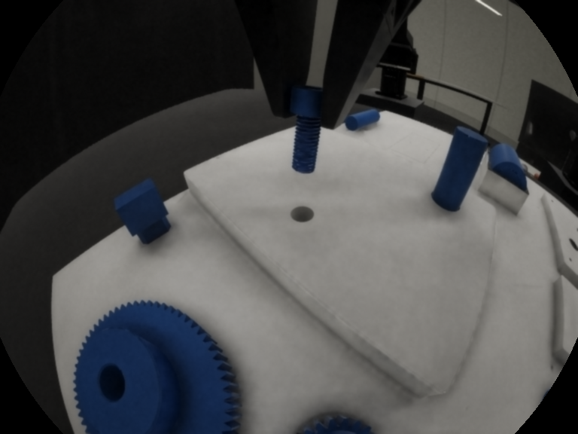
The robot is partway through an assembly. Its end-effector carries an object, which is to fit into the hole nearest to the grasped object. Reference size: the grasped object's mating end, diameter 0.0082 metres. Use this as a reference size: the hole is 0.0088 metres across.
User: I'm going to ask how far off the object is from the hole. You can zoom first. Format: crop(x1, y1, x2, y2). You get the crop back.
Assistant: crop(220, 80, 390, 250)
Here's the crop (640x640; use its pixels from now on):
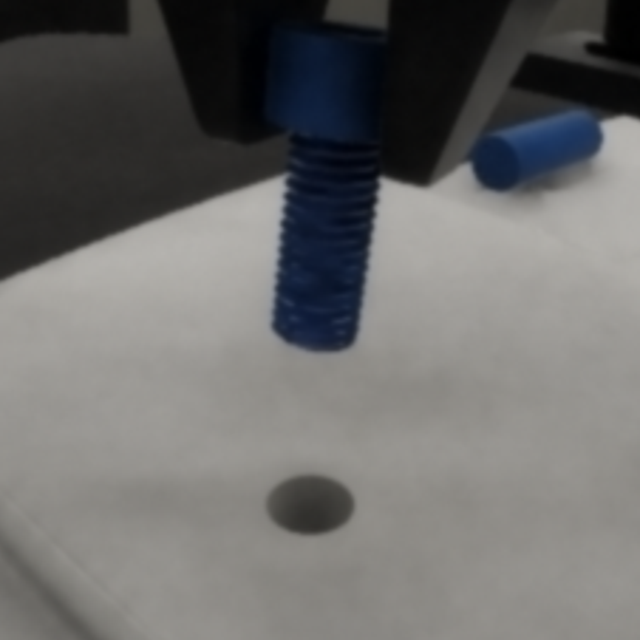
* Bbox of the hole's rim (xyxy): [266, 475, 353, 532]
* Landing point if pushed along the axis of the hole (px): [313, 472]
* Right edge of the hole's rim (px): [353, 503]
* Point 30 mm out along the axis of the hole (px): [309, 227]
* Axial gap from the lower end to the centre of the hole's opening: 17.2 mm
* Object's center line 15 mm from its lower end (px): [332, 181]
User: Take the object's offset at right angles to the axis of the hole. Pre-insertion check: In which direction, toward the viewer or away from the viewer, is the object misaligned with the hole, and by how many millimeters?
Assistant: Away from the viewer, 4.8 mm
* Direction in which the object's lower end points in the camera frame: [-0.07, 0.76, 0.65]
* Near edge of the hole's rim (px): [309, 533]
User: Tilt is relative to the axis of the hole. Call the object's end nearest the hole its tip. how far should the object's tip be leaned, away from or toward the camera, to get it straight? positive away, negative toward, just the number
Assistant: +2°
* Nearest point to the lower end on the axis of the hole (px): [310, 359]
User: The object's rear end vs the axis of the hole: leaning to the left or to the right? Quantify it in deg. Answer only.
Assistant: 6° right
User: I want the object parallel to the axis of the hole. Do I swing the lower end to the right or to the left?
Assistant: Right
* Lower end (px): [314, 332]
